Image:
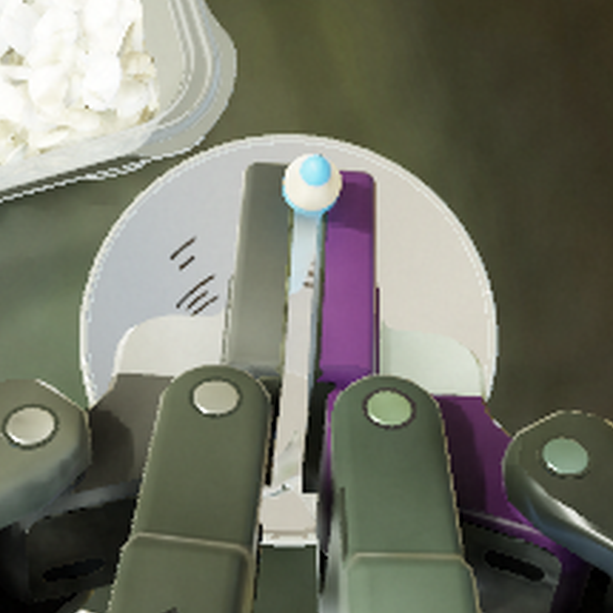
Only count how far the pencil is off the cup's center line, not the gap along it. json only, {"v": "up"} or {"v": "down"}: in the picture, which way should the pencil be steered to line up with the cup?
{"v": "down"}
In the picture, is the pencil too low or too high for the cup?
It's too high in the picture.
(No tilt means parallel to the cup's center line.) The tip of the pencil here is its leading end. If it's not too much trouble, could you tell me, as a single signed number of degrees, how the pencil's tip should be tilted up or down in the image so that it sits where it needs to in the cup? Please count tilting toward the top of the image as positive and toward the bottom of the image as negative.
-12°
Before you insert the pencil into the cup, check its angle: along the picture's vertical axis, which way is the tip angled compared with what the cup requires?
Up
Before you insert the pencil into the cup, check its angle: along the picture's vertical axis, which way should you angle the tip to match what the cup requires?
Down
